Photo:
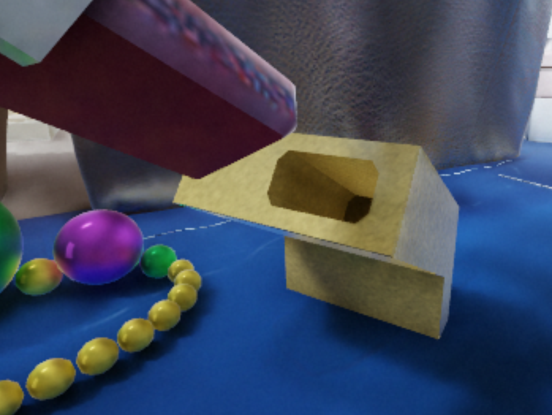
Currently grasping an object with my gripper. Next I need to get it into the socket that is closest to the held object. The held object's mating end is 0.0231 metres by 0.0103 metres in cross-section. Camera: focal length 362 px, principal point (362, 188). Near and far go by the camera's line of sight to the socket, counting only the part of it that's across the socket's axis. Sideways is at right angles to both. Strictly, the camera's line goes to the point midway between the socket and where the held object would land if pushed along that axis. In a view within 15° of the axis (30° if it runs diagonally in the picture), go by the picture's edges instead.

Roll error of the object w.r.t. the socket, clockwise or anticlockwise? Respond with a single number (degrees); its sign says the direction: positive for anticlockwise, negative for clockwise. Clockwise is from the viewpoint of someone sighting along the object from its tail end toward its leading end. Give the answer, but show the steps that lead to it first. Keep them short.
Across its leading end, its midline runs from (248, 162) to (250, 113)
Matched to the socket, that would run from (240, 164) to (258, 111)
So it's rolled about 25° anticlockwise
Final answer: 25

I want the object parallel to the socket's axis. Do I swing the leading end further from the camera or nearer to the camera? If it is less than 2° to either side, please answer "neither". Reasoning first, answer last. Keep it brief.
If it were straight, the object would be seen about 47° from end-on
It's seen about 56° from end-on
Its tail end leans 56 - 47 = 9° further from the camera, so its leading end points nearer to the camera
Final answer: further
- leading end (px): (249, 137)
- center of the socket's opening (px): (319, 184)
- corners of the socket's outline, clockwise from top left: (281, 148), (382, 161), (365, 226), (263, 204)
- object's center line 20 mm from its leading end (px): (118, 65)
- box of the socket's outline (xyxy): [263, 148, 382, 226]
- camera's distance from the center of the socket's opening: 8.0 cm
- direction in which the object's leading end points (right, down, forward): [0.52, 0.31, 0.79]
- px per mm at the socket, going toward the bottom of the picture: 4.6
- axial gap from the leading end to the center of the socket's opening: 23.7 mm
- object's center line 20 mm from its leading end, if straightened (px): (132, 65)
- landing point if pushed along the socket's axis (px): (320, 181)
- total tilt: 9°
